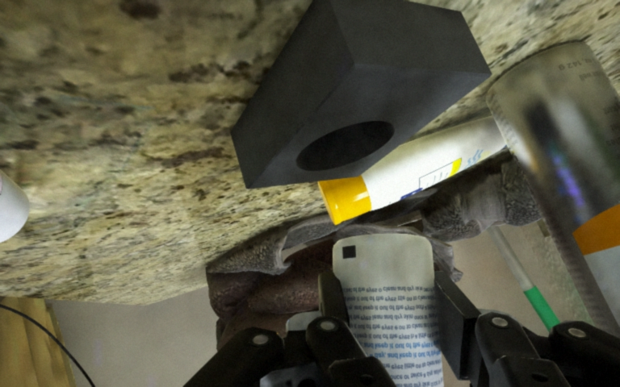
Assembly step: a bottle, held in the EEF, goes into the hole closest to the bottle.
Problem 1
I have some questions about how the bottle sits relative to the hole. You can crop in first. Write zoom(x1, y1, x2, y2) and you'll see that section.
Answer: zoom(190, 7, 570, 387)
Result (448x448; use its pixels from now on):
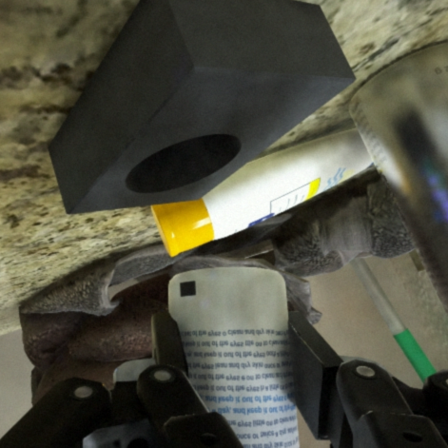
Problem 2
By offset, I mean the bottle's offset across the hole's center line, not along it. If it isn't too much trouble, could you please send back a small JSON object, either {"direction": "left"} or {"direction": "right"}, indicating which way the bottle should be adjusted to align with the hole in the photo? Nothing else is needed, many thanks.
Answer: {"direction": "left"}
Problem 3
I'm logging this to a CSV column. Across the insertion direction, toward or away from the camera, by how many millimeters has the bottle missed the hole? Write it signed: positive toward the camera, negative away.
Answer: -11.8
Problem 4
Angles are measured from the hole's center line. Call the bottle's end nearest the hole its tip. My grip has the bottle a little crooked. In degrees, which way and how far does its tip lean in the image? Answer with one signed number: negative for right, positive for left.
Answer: -17°
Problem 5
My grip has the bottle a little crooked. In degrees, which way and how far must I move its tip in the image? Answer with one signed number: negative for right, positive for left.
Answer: 17°
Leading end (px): (225, 273)
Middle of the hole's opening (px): (183, 166)
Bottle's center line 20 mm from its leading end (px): (228, 336)
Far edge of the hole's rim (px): (189, 183)
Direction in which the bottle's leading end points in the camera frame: [-0.01, -0.97, 0.25]
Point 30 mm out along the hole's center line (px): (214, 251)
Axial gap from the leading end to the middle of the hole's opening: 36.0 mm
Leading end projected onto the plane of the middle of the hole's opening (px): (189, 176)
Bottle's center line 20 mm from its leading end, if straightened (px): (246, 333)
